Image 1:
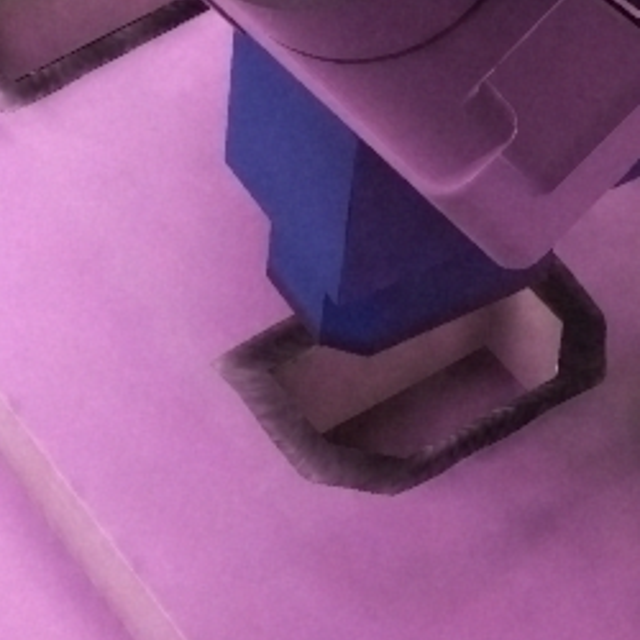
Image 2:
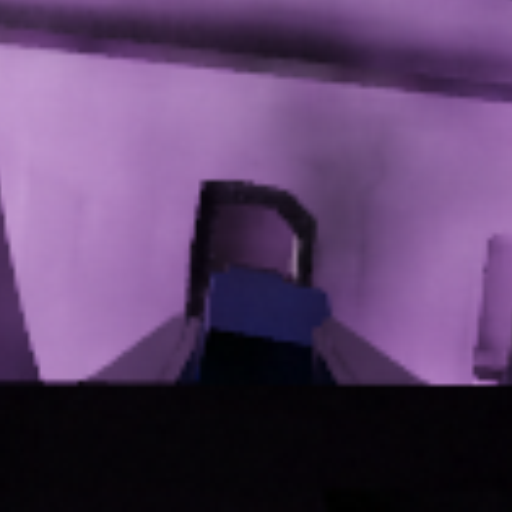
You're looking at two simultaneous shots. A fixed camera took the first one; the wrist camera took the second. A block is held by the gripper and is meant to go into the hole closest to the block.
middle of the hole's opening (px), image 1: (431, 362)
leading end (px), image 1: (419, 270)
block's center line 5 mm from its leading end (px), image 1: (426, 222)
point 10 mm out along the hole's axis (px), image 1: (440, 273)
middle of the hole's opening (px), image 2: (251, 284)
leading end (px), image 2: (251, 345)
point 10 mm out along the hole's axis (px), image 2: (250, 318)
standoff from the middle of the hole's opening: 12 mm
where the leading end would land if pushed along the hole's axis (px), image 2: (252, 302)
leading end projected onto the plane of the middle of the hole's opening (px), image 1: (408, 379)
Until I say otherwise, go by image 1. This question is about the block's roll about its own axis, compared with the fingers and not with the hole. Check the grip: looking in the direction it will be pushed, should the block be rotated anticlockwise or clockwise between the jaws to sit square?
It should be rotated anticlockwise between the jaws.
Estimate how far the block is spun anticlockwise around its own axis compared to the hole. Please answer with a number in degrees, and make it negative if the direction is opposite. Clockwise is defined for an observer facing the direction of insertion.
-4
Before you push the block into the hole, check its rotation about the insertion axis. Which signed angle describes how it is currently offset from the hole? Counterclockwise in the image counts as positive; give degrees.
-4°
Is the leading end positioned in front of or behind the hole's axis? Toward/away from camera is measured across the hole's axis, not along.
in front
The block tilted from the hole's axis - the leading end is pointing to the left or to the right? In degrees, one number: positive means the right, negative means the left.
-2
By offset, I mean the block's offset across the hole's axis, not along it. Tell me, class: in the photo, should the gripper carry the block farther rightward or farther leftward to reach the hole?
It should carry it farther rightward.
